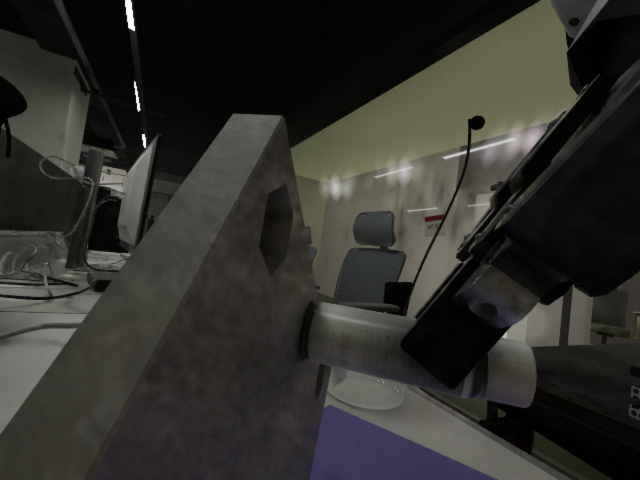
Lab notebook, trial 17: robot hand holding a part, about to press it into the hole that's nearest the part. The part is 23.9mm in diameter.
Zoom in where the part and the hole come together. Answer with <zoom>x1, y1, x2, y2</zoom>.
<zoom>230, 120, 590, 480</zoom>
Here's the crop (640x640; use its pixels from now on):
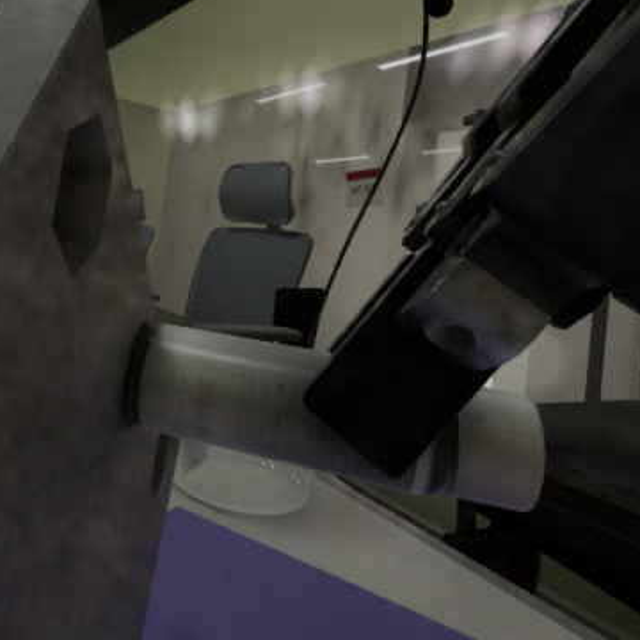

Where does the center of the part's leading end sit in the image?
x=145, y=373

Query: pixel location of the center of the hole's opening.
x=137, y=374

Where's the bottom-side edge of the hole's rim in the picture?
x=127, y=430

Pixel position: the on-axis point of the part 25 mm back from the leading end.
x=251, y=395

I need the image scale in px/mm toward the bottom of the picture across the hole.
4.5

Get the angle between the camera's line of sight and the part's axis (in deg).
73°

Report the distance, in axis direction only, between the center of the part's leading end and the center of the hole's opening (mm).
1.8 mm

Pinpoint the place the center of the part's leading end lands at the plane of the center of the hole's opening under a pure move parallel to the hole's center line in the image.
x=137, y=371

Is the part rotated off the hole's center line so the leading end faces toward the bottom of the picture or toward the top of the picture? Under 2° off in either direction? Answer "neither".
neither

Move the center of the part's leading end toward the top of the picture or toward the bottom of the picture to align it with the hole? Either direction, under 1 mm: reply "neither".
neither

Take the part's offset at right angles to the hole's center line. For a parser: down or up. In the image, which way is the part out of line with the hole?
up

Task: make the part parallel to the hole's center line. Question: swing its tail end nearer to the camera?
No

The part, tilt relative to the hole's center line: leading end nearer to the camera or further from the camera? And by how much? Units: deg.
Further, 6°
